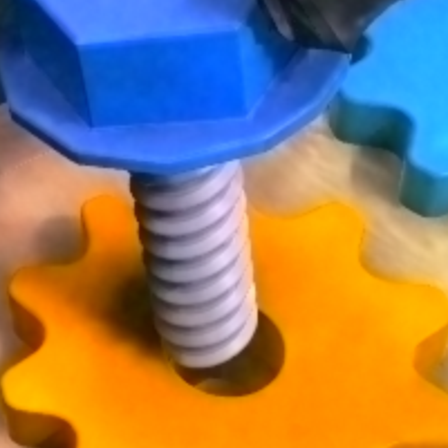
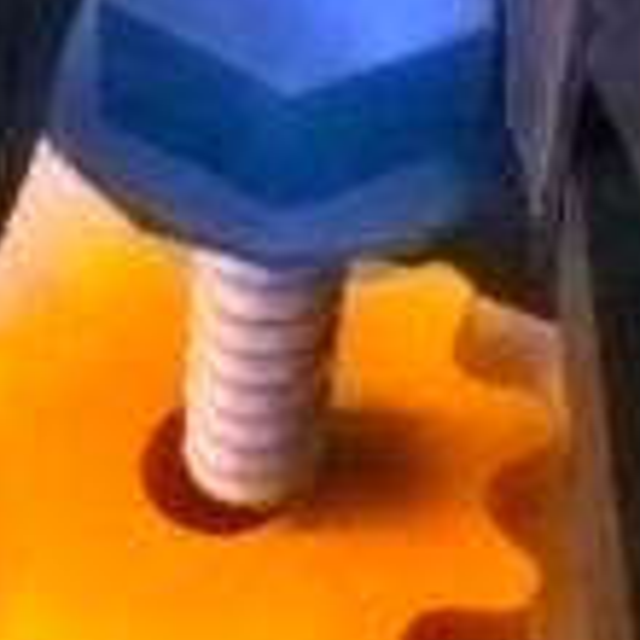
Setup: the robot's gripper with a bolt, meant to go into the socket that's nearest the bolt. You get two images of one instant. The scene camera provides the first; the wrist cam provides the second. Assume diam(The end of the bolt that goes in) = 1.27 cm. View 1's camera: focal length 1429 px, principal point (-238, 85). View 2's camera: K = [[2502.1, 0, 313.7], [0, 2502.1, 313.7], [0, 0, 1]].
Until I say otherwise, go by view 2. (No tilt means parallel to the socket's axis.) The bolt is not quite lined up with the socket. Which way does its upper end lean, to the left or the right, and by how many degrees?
To the right, 7°
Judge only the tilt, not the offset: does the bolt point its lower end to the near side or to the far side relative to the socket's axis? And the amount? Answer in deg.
Far side, 1 degree
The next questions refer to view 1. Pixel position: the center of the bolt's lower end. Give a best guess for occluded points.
(204, 335)
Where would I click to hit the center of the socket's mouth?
(224, 346)
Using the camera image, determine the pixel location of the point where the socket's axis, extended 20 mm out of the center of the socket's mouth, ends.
(230, 247)
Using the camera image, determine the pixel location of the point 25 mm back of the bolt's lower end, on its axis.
(184, 197)
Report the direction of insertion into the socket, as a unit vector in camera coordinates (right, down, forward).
[0.19, 0.67, 0.71]
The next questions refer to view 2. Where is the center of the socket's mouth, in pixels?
(225, 462)
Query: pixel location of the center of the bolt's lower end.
(253, 451)
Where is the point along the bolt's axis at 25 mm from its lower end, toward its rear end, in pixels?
(271, 262)
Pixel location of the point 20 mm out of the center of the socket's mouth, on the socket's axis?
(203, 314)
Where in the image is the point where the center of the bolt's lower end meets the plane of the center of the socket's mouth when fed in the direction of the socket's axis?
(254, 458)
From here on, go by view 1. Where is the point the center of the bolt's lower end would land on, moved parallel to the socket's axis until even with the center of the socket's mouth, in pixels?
(204, 339)
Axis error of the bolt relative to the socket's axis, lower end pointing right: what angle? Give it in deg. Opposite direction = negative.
6
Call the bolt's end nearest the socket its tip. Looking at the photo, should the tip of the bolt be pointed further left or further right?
It should be pointed further left.
